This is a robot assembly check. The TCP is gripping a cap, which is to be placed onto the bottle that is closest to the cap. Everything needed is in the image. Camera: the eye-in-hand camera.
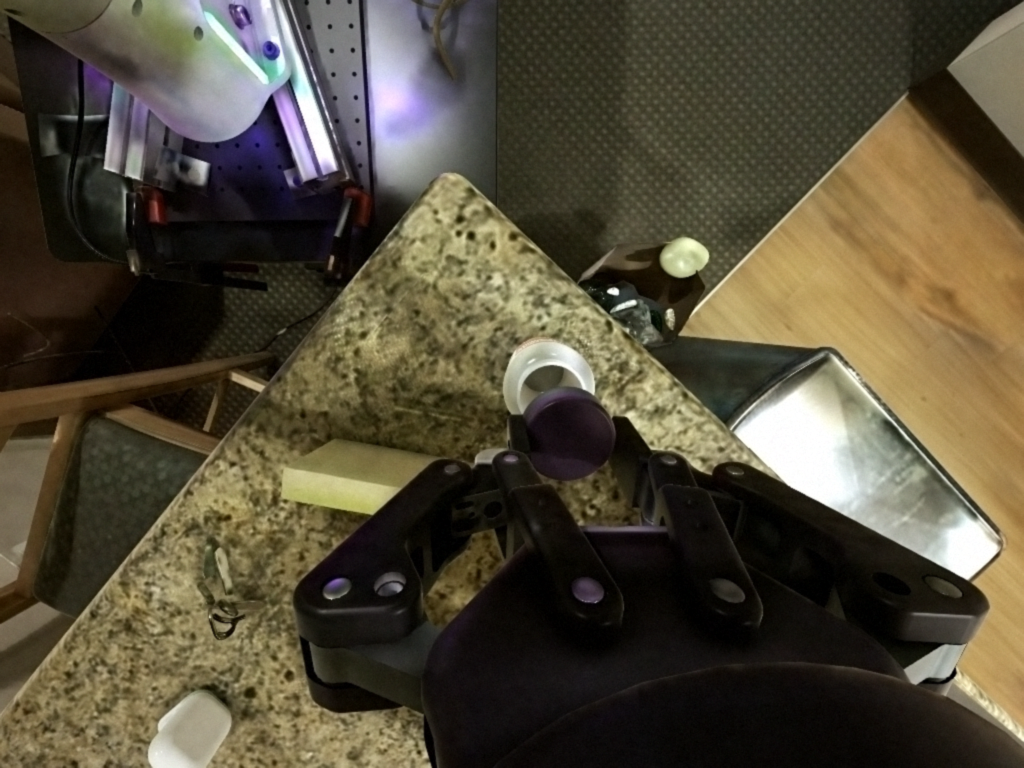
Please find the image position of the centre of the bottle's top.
(551, 396)
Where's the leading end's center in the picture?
(563, 427)
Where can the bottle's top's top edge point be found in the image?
(552, 361)
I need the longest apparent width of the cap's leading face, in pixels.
89 px
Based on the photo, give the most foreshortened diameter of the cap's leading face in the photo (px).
79 px
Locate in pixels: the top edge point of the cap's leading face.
(566, 385)
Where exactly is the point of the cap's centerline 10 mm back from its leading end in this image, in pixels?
(567, 437)
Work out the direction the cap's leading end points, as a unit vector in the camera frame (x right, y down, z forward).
[-0.05, -0.33, 0.94]
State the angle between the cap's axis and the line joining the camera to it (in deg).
28°
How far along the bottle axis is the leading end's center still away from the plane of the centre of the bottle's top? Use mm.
Unclear from nearly end-on: roughly 14 to 35 mm. A look from the side would settle it.
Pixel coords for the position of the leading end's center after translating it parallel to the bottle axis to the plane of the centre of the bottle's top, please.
(560, 417)
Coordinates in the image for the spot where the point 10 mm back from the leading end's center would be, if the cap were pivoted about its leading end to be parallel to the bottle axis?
(566, 433)
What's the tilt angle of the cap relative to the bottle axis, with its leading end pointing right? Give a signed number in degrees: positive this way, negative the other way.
-5
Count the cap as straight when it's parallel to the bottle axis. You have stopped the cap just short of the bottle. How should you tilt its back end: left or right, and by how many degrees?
Left, 5°
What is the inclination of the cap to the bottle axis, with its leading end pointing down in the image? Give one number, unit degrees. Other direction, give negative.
-10
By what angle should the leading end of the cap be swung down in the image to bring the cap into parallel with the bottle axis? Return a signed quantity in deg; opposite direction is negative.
10
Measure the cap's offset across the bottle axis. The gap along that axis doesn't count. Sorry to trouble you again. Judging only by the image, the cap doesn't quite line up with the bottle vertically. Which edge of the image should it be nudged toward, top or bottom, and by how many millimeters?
Top, 10.5 mm
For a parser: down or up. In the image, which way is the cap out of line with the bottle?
down
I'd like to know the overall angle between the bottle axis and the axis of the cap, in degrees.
11°
